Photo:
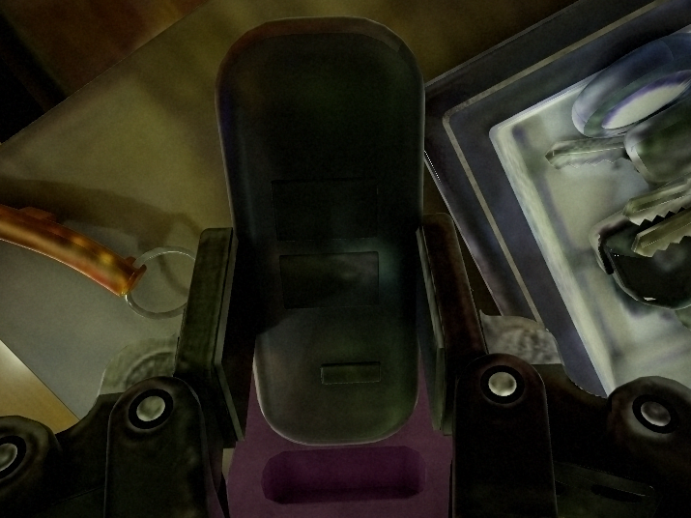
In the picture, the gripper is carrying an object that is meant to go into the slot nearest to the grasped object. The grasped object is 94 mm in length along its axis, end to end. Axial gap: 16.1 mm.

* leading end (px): [341, 433]
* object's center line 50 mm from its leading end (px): [329, 249]
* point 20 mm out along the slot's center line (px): [341, 408]
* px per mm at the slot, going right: 4.0
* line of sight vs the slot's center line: 48 degrees
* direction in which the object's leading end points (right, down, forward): [0.03, 0.88, 0.48]
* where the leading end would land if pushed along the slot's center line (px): [344, 486]

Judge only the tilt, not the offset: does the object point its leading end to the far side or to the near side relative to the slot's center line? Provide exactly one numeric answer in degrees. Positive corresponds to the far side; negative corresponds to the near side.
+7

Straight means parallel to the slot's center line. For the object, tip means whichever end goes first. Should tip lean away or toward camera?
toward

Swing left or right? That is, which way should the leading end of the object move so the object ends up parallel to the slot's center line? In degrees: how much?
left, 1 degree

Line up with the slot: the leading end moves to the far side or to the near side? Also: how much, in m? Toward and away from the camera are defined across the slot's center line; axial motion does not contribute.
far side, 0.0045 m

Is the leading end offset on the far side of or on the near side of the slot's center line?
near side
